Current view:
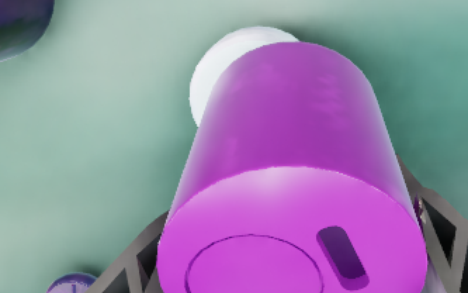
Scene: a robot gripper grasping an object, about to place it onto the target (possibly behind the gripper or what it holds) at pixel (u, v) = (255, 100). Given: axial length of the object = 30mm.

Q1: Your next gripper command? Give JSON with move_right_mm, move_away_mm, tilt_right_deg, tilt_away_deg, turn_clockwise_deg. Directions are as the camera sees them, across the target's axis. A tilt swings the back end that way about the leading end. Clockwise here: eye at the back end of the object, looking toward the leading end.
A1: {"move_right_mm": -6.5, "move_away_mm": -0.6, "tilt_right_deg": -3, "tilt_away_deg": -11, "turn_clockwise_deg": 0}
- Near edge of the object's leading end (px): x=309, y=41
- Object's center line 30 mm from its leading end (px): x=291, y=275
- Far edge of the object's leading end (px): x=277, y=186
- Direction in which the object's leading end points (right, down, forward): [0.01, -0.43, 0.90]
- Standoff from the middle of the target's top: 4.6 mm
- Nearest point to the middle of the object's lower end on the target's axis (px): x=253, y=109
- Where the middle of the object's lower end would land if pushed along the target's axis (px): x=292, y=110
